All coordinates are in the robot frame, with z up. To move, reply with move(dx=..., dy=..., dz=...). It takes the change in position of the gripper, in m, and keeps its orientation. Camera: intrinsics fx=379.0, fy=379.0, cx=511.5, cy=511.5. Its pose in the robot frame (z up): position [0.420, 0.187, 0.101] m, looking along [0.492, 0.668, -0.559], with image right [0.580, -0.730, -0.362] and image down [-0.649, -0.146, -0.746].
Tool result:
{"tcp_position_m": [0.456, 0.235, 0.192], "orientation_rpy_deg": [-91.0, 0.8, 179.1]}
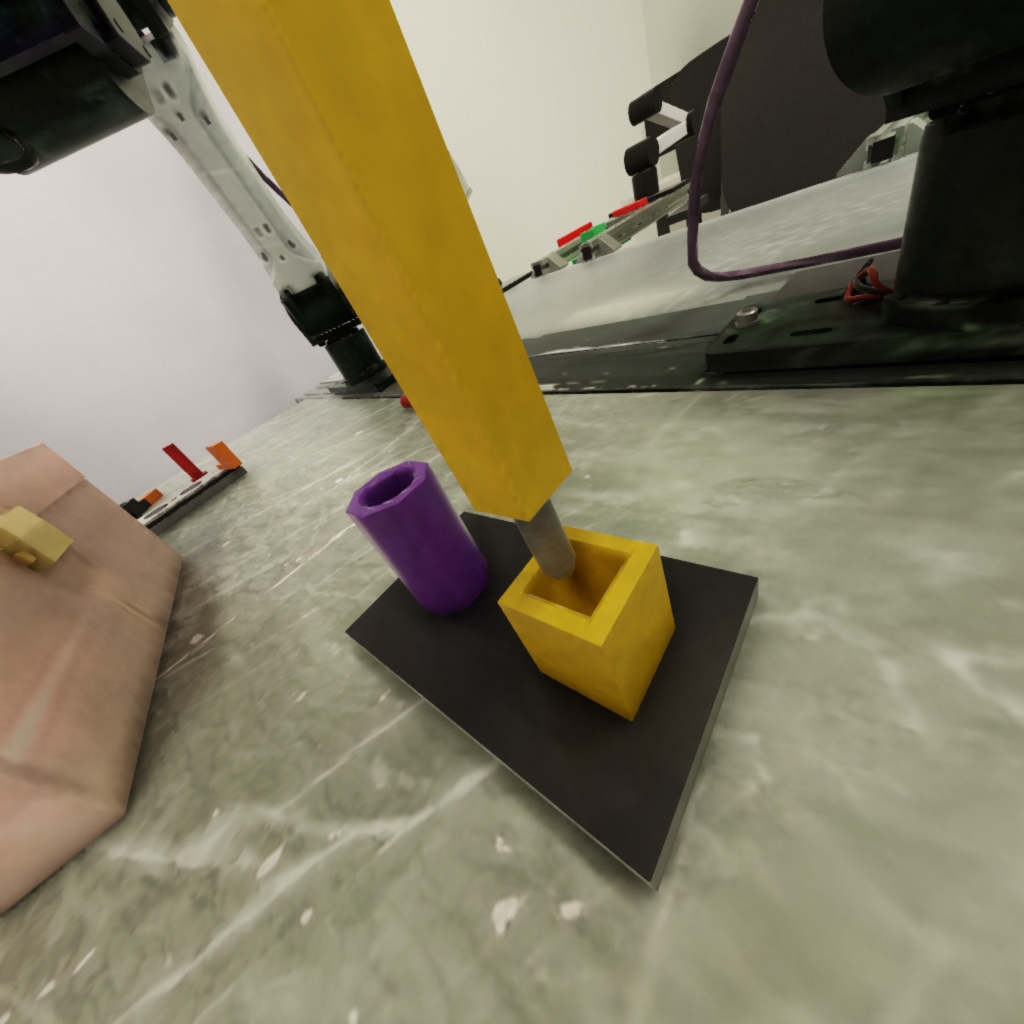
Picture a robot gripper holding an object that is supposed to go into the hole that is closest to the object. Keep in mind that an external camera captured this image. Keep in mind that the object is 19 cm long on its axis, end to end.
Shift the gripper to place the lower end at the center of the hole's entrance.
move(dx=0.001, dy=-0.002, dz=-0.001)
